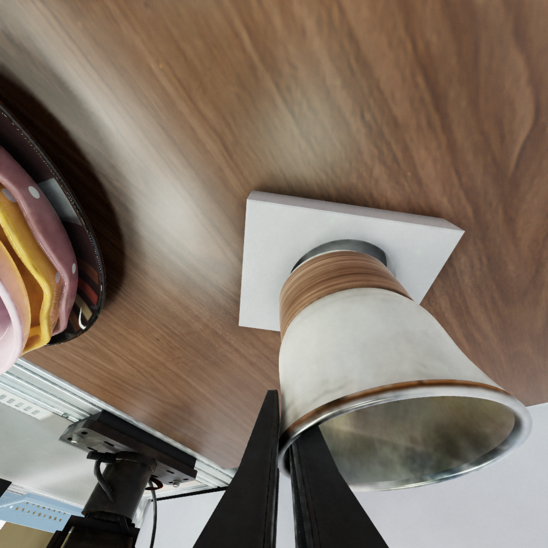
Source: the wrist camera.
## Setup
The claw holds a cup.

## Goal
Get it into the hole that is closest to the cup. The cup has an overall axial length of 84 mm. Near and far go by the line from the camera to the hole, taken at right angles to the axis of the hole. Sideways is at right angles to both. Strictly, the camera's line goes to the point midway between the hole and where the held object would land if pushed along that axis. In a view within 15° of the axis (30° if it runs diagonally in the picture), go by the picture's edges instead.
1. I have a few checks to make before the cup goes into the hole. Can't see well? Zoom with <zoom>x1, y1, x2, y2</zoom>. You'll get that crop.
<zoom>130, 120, 450, 440</zoom>
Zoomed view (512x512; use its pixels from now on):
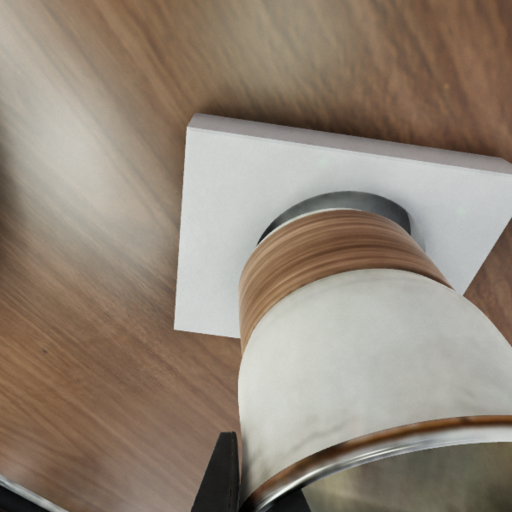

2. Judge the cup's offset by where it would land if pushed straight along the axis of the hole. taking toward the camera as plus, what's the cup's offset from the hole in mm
+5.7 mm

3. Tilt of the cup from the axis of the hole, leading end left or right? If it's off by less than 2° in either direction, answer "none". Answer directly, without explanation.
left

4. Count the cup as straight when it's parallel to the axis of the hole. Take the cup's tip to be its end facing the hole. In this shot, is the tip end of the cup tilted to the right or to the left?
It's tilted to the left.

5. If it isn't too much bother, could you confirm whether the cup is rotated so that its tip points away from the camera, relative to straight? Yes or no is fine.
No

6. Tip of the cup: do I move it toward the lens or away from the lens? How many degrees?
Away from the lens, 3°

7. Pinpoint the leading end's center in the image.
(324, 279)

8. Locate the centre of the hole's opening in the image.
(336, 269)

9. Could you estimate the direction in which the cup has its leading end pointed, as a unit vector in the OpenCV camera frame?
[-0.03, -0.55, 0.83]

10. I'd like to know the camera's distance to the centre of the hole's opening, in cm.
16.2 cm

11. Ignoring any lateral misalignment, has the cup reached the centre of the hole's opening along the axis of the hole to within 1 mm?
no

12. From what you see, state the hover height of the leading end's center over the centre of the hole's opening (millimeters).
11.7 mm

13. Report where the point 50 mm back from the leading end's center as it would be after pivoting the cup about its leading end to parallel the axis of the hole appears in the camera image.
(353, 388)

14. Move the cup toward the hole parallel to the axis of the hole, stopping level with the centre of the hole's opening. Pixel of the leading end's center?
(319, 262)

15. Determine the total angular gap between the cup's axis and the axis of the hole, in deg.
5°
